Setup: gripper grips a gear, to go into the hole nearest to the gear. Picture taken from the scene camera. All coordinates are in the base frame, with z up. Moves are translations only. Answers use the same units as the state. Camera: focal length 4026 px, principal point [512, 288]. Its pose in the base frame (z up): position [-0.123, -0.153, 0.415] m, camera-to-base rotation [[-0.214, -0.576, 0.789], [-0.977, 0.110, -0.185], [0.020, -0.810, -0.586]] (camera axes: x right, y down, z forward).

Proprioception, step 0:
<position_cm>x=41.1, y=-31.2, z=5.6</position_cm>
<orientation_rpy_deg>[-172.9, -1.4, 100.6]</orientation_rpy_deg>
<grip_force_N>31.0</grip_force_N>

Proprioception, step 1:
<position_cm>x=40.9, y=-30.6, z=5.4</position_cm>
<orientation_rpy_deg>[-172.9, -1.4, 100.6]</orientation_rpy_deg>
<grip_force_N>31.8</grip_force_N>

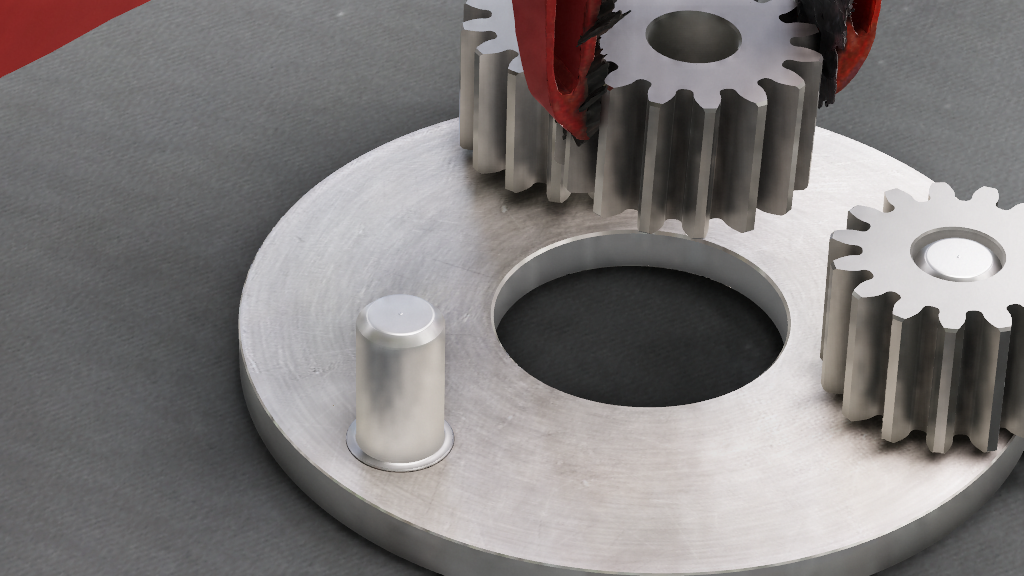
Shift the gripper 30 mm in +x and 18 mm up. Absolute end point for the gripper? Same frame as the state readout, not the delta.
x=43.9, y=-30.6, z=7.2

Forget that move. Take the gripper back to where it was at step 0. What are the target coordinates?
x=41.1, y=-31.2, z=5.6

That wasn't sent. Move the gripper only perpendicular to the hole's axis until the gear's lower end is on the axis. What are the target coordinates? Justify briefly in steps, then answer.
Now at x=40.9, y=-30.6, z=5.4
Move by x=0.4, y=0.5, z=0.0
x: 40.9 + 0.4 = 41.3
y: -30.6 + 0.5 = -30.1
z: 5.4 + 0.0 = 5.4
Answer: x=41.3, y=-30.1, z=5.4
